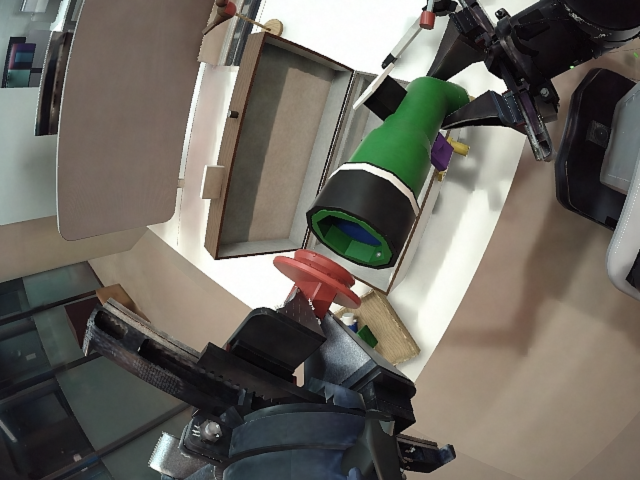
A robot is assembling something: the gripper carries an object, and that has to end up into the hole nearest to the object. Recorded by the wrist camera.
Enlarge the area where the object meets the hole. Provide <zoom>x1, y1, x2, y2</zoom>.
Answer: <zoom>290, 160, 450, 320</zoom>
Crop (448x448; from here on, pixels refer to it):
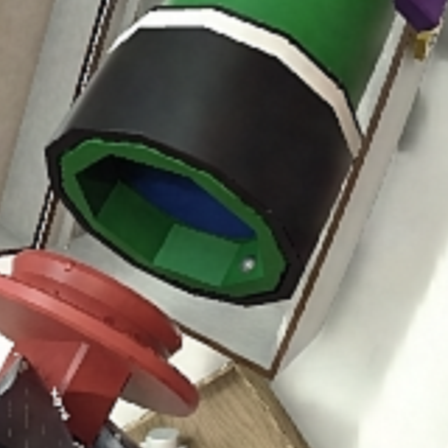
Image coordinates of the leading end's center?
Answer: [100, 297]
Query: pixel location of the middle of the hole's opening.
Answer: [168, 225]
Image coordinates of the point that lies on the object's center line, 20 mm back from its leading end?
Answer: [56, 379]
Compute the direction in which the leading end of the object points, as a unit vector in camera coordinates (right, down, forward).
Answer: [0.47, -0.83, 0.30]
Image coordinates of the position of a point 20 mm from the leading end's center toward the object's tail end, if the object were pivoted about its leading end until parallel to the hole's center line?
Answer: [54, 376]
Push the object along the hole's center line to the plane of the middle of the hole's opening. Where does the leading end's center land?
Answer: [138, 231]
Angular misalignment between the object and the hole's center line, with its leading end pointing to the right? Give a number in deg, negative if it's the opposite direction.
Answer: -1.9
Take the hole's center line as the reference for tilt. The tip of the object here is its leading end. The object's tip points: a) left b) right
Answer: a
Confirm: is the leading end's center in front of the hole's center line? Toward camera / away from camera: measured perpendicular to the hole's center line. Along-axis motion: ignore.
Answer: No
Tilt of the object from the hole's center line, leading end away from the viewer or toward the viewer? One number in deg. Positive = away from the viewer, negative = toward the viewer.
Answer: -5.4
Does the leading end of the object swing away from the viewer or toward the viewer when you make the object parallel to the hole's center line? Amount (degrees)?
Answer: Away, 5.4°
